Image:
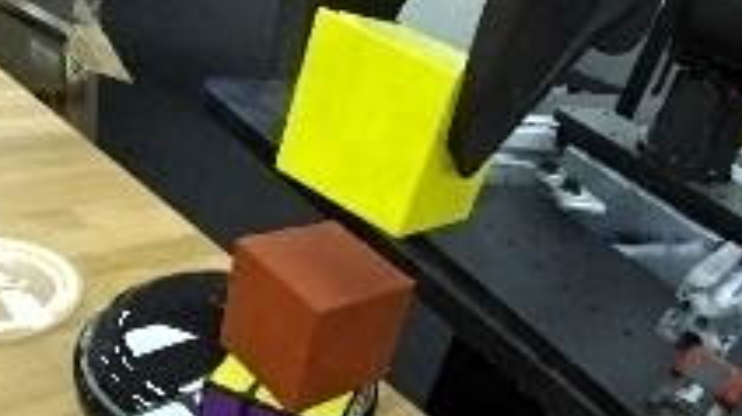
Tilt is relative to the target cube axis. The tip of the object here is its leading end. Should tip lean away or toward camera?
away

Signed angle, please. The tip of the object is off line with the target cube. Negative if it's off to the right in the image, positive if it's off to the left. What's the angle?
4°

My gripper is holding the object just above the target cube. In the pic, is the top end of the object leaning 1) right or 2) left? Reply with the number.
1

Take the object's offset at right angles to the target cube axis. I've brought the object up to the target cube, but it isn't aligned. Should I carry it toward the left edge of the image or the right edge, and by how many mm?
The left edge, 5.2 mm

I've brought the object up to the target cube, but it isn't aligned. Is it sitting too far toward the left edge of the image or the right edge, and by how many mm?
The right edge, 5.2 mm

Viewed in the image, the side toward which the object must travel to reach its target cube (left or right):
Left

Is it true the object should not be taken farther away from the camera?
No

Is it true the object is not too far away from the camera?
Yes

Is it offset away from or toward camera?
Toward
